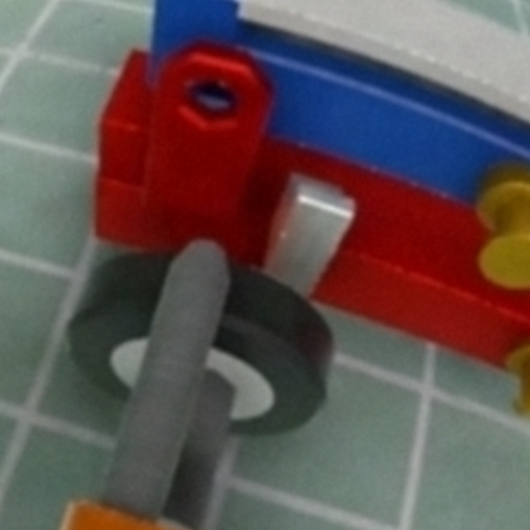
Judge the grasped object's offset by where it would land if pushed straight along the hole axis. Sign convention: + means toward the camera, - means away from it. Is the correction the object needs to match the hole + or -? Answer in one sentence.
The correction is -.
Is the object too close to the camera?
Yes.
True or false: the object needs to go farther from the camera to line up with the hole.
True
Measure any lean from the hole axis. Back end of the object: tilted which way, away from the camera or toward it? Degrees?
Away from the camera, 9°
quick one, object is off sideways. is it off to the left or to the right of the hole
to the right
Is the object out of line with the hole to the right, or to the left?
right
